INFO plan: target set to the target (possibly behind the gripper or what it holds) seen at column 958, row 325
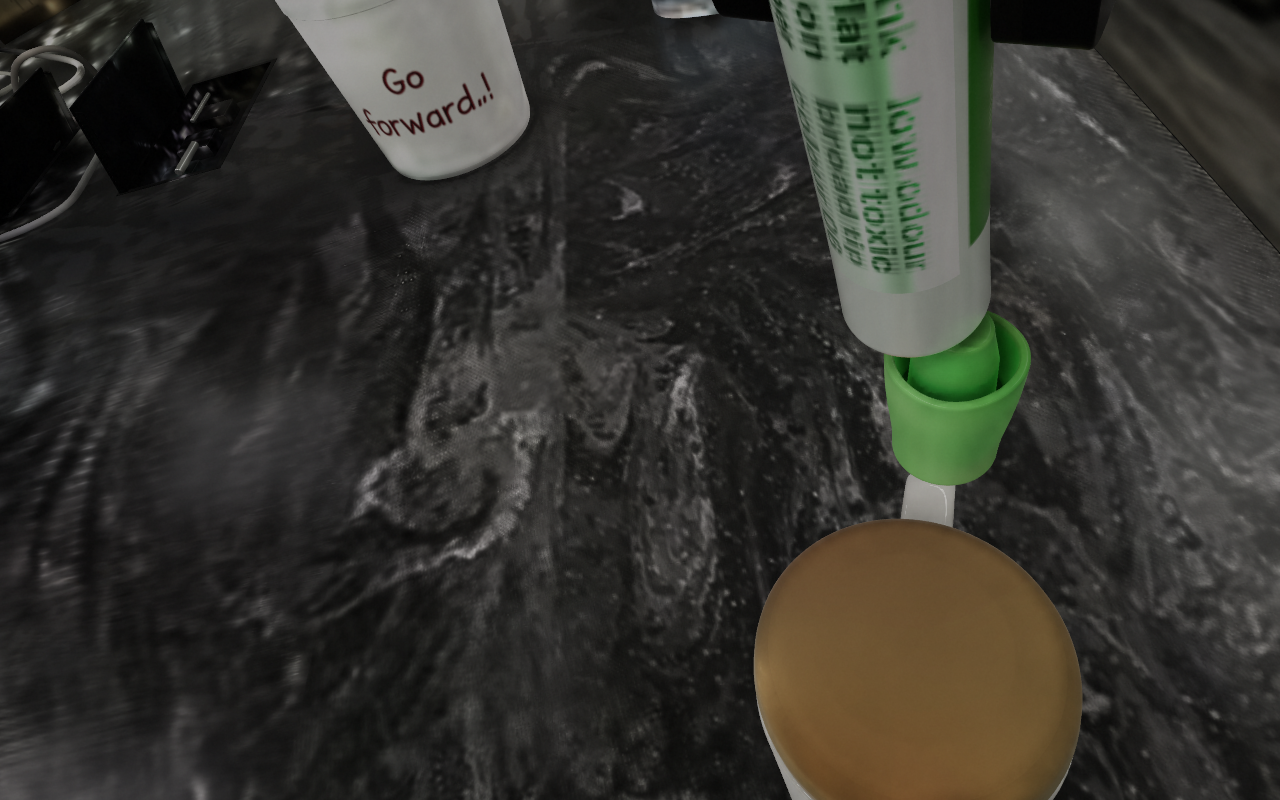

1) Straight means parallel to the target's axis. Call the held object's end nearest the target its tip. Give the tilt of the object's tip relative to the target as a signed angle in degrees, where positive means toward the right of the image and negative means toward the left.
+4°

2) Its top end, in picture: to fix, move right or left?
right

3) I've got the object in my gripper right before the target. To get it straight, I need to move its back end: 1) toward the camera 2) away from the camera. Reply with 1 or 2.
2

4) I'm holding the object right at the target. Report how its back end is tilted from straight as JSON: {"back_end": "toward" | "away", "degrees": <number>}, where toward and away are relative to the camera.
{"back_end": "toward", "degrees": 12}

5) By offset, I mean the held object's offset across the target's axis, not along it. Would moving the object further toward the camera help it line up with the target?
Yes

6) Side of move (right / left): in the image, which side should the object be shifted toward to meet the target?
Right

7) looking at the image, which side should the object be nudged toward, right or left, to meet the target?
right
